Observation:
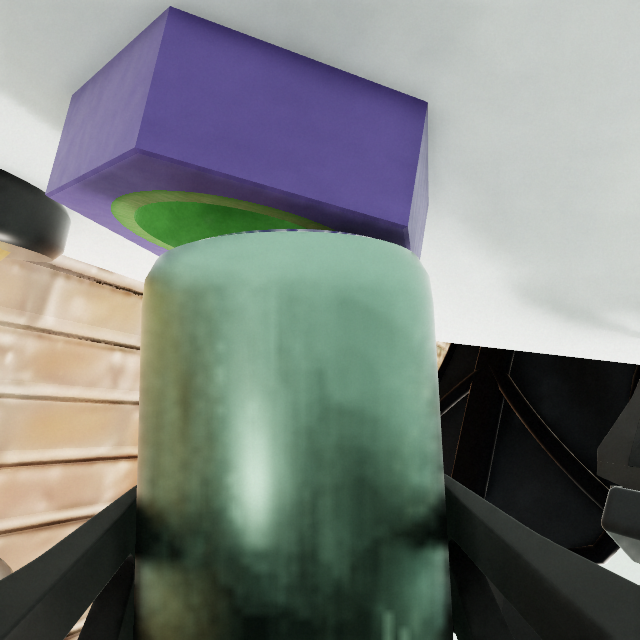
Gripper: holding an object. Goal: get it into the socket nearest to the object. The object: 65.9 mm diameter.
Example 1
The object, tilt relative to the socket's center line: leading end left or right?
left
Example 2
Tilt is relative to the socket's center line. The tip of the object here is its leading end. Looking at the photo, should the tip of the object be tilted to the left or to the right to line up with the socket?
To the right.
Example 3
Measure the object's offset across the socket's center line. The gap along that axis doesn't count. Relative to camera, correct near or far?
Far
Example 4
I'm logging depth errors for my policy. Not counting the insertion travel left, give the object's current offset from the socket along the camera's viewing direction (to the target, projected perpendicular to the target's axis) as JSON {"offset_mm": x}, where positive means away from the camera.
{"offset_mm": -35}
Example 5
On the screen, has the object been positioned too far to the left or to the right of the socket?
It has been positioned too far to the right.
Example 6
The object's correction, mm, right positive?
-12 mm
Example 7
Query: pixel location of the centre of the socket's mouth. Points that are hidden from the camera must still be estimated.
[249, 247]
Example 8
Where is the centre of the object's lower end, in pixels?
[289, 264]
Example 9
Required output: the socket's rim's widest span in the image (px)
229 px
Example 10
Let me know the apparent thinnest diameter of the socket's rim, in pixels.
58 px
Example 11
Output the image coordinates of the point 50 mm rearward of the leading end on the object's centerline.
[293, 480]
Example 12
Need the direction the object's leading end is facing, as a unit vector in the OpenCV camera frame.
[-0.03, -0.99, 0.13]
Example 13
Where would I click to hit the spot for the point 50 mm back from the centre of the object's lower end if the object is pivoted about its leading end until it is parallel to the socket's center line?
[248, 476]
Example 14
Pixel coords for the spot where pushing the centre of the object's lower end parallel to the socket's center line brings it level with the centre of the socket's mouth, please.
[297, 221]
